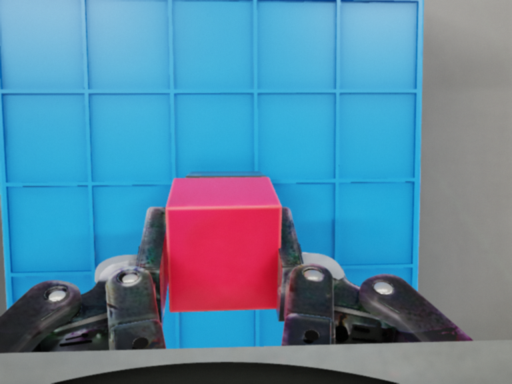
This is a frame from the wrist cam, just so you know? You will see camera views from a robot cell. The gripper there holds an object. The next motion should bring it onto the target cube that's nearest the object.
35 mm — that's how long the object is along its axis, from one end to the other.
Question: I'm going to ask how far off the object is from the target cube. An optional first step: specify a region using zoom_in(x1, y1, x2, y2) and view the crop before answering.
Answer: zoom_in(120, 110, 310, 300)
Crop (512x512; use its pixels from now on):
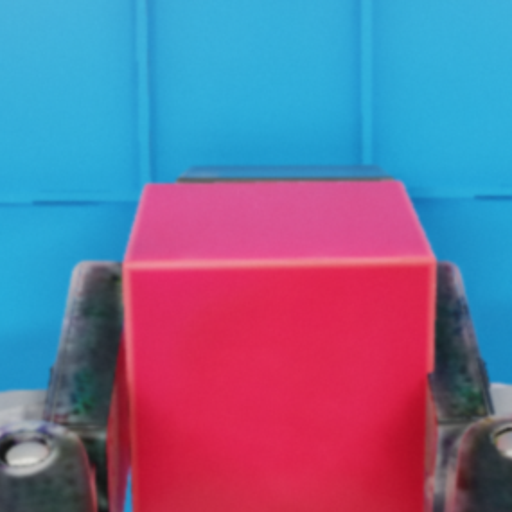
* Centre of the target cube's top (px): [286, 286]
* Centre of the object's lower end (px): [275, 303]
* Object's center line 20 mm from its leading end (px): [278, 357]
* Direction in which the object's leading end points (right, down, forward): [-0.09, -0.28, 0.96]
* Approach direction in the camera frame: [-0.06, -0.10, 0.99]
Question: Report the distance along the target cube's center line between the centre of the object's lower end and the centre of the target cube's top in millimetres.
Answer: Hard to tell when looking along the axis: roughly 12 to 35 mm. A look from the side would help.
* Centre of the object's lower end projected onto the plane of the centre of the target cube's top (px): [275, 274]
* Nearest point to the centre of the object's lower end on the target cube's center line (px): [287, 316]
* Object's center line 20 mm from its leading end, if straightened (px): [274, 328]
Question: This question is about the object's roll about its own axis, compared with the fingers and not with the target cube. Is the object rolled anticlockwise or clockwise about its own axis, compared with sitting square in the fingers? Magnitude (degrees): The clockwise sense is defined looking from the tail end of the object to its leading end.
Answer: 0°
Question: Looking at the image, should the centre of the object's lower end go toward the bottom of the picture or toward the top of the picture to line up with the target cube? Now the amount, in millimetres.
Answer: Down, 2 mm
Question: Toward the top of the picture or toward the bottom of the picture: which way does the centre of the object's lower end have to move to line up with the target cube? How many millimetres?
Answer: Down, 2 mm
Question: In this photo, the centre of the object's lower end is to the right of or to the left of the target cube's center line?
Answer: Left
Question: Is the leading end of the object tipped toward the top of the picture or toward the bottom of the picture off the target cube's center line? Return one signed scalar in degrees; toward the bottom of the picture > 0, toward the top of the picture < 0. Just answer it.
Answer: -11
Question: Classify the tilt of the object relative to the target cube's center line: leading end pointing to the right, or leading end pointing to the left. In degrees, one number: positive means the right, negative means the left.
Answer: -1
